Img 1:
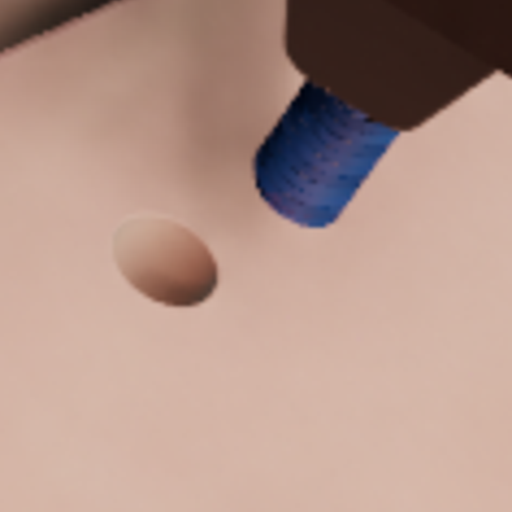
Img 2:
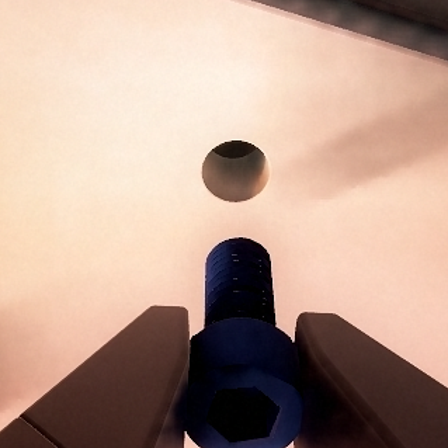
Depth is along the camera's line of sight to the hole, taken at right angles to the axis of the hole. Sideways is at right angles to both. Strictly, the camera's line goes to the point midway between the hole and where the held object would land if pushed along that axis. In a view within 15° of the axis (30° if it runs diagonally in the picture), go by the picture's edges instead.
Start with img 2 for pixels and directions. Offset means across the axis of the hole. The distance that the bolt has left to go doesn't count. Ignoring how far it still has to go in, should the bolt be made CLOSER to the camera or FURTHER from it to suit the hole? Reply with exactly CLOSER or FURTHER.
CLOSER
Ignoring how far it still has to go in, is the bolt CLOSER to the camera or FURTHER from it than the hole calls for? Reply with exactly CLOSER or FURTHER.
FURTHER
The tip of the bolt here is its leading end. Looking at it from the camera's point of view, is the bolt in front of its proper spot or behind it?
behind
